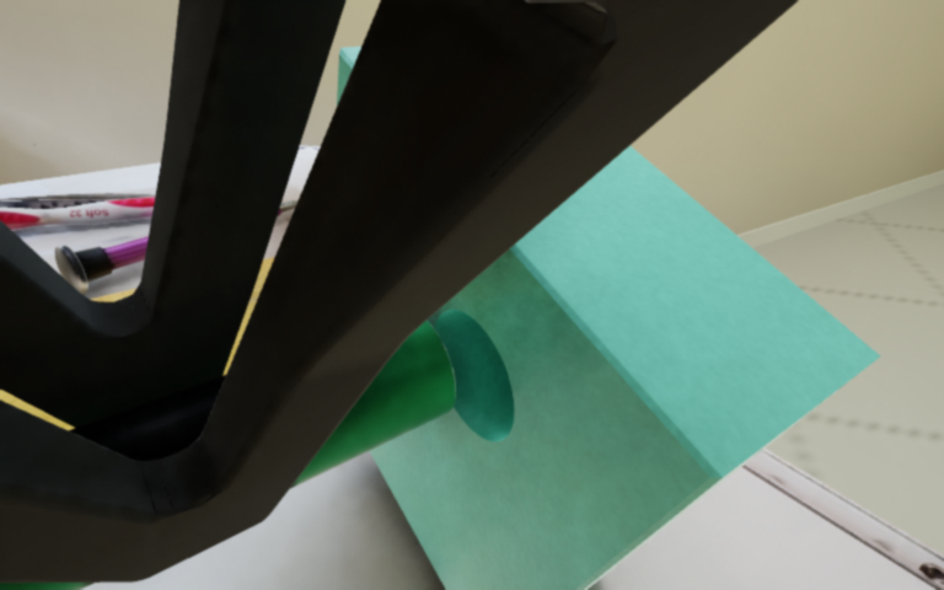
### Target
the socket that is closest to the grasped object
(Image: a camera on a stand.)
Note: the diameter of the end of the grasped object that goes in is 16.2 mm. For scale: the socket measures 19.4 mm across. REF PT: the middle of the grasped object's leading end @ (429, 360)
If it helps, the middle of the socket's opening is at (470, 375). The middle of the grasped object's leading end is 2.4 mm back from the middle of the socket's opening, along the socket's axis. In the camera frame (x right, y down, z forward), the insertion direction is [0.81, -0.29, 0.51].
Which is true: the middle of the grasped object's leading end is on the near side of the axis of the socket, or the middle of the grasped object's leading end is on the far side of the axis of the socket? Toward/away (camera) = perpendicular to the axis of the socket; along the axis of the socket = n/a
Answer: far side

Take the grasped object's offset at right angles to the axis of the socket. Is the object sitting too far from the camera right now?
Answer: Yes

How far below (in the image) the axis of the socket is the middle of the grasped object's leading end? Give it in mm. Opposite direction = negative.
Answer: -4.3

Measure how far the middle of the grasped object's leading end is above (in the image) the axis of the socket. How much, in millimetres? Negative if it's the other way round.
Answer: 4.3

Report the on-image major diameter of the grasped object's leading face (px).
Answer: 110 px

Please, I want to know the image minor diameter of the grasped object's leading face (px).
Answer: 45 px

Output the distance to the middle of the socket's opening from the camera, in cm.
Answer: 7.9 cm

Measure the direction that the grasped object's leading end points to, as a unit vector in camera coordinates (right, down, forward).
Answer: [0.81, -0.29, 0.51]

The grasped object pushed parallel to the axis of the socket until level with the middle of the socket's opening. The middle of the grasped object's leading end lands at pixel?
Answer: (442, 355)

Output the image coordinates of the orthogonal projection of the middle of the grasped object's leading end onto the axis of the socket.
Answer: (456, 382)
